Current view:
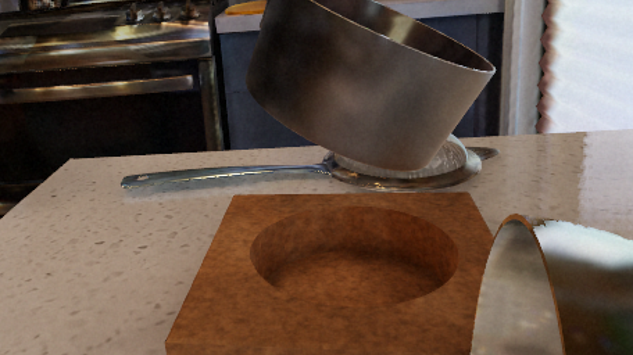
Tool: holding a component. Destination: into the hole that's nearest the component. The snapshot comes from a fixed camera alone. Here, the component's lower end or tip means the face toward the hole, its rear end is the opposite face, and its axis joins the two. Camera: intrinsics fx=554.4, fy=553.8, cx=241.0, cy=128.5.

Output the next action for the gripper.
Tilt the component's rear end 27 degrees to the left and 4 degrees away from the viewer, pivoting on its lower end. Shift the component 2 mm to the right and 3 mm away from the viewer. Then push it straight in.
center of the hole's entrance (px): (350, 247)
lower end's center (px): (335, 117)
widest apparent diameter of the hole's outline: 209 px
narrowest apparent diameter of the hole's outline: 101 px
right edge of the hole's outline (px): (457, 247)
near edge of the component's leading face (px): (332, 154)
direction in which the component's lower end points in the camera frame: [-0.36, 0.85, 0.38]
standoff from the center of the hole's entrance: 39 mm
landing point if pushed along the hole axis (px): (341, 253)
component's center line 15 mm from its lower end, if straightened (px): (333, 59)
